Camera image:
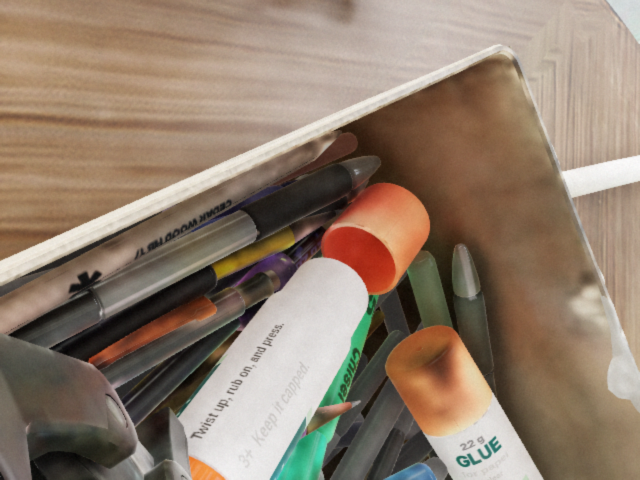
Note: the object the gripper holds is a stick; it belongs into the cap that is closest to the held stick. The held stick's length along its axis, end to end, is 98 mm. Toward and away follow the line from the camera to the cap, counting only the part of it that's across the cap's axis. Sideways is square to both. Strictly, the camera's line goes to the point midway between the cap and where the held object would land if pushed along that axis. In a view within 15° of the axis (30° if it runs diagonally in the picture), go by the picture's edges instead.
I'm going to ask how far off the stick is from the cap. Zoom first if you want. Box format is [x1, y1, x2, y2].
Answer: [160, 110, 530, 480]
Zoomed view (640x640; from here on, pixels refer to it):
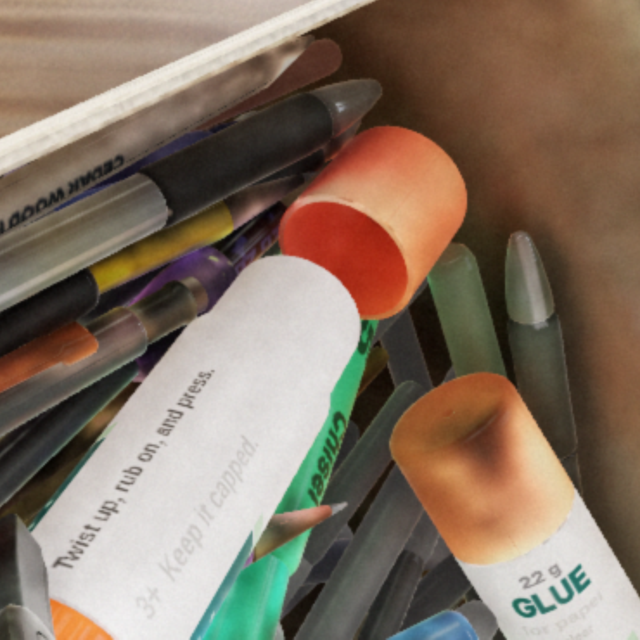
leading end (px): (295, 315)
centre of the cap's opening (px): (344, 259)
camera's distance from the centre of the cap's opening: 21.5 cm
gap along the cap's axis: 12 mm
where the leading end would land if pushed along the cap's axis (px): (328, 273)
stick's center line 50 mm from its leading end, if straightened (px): (127, 525)
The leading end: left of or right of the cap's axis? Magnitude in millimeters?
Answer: left, 1 mm
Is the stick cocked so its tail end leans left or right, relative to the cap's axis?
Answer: right
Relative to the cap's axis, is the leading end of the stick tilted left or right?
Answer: left
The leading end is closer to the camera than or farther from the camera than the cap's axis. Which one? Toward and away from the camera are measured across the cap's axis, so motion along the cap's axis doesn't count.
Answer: farther
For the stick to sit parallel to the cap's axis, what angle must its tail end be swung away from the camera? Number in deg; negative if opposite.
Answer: +10
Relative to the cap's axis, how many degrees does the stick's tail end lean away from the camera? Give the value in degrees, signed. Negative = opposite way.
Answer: -10
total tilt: 11°
